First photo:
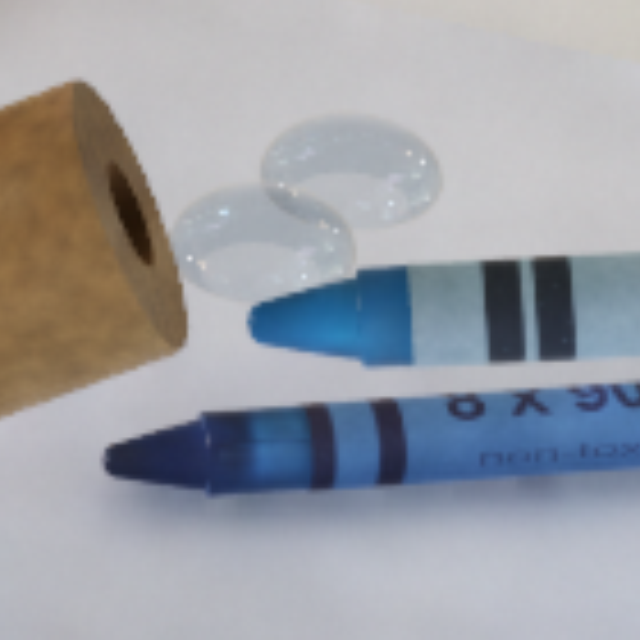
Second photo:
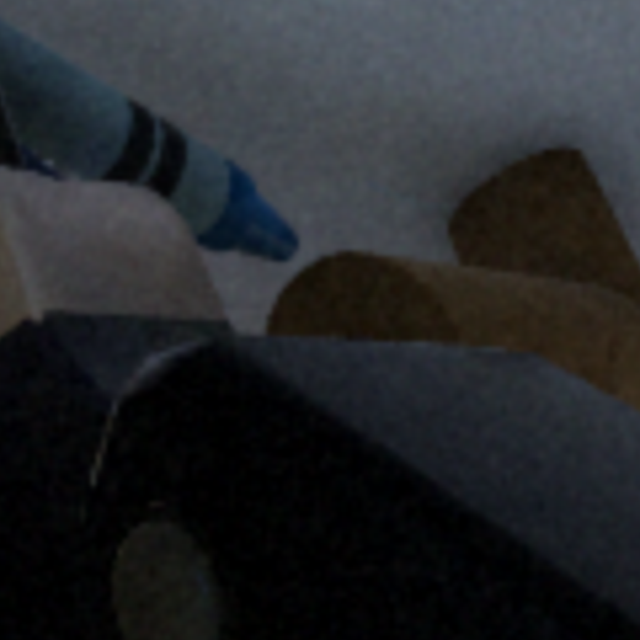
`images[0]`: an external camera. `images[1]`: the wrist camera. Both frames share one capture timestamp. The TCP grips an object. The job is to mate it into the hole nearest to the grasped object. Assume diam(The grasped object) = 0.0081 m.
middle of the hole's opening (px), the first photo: (130, 213)
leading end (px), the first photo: (247, 324)
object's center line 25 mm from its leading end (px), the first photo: (574, 307)
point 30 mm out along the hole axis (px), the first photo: (494, 75)
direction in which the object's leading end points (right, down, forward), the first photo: [-0.99, 0.06, 0.12]
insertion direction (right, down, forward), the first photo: [-0.90, 0.36, 0.24]
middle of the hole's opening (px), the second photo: (363, 388)
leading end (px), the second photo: (290, 248)
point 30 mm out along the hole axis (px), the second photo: (155, 383)
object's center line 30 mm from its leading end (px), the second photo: (56, 108)
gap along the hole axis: 4.8 mm
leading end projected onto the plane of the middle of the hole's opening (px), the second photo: (318, 252)
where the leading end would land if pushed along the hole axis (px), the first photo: (190, 345)
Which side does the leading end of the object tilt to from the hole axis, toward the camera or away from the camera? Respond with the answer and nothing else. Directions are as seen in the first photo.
toward
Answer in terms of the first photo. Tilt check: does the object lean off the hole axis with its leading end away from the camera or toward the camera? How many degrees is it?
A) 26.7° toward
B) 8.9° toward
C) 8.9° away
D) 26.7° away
B
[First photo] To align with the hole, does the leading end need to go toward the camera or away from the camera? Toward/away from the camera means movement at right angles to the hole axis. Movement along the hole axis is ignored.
toward
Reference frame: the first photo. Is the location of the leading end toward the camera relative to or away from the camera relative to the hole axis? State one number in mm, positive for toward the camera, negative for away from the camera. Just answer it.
-3.4
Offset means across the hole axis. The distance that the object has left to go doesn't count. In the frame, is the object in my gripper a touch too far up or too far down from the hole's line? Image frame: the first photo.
down
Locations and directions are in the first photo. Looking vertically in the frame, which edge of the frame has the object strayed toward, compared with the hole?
The bottom edge
